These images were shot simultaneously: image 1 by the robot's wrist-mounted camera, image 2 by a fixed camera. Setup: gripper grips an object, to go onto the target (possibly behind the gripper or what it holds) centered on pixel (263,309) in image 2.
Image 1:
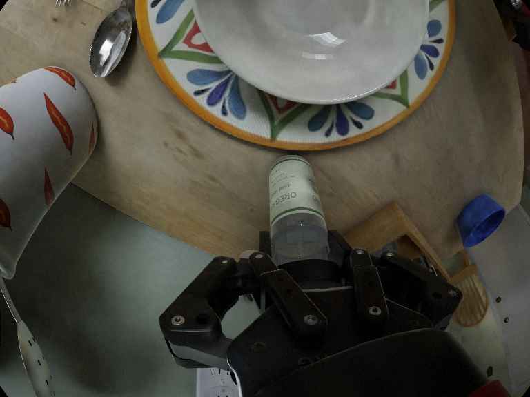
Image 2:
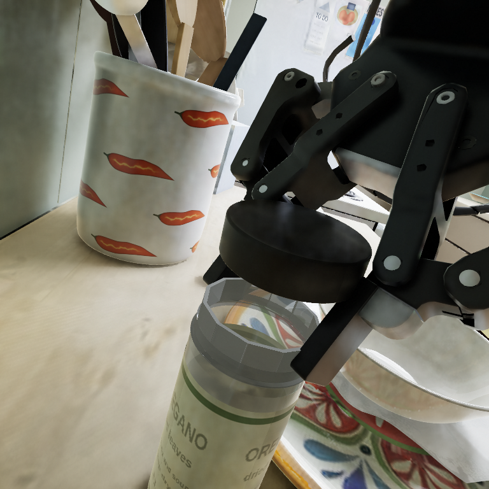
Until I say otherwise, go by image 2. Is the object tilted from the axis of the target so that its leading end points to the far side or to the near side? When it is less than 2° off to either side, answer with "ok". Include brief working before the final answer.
Leading end at [288, 261]
10 mm back along its center line: [296, 236]
If it were straight, that would be at [298, 235]
The difference has a component of 0.6 px to the near side
At about 0.83 px/mm, that's 0.6 / 0.83 = 0.7 mm
Its back end leans asin(0.7 / 10) = 4° that way, so its leading end points to the far side
=> far side
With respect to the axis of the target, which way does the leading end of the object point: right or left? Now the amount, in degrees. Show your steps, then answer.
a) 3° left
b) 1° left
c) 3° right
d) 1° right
Leading end at [288, 261]
10 mm back along its center line: [296, 236]
If it were straight, that would be at [298, 235]
The difference has a component of 1.6 px left
At about 2.95 px/mm, that's 1.6 / 2.95 = 0.5 mm
Its back end leans asin(0.5 / 10) = 3° that way, so its leading end points right
=> c
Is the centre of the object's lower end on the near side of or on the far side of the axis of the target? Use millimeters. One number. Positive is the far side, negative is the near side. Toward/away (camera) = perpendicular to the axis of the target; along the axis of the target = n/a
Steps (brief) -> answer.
Image 2: leading end at [288, 261], target at [263, 309]
Image 1: leading end at [303, 274], target at [301, 256]
Let g be the gap along the axis, d the offset away from image 2's camera, and s the offset to the right in image 2
s ≈ 2.3 mm
In image 2 it looks 18.8 mm out along the axis: 0.87 g + 0.49 d - 0.01 s = 18.8
In image 1 it looks 12.7 mm out along the axis: 0.86 g - 0.47 d - 0.21 s = 12.7
Solving: g = 18.4 mm, d = 5.7 mm
=> 5.7
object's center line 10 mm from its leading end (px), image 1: [305, 288]
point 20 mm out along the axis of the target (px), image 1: [304, 280]
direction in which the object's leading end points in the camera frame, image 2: [-0.22, 0.88, 0.42]
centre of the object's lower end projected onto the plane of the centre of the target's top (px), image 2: [272, 304]
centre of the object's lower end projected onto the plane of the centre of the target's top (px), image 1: [301, 252]
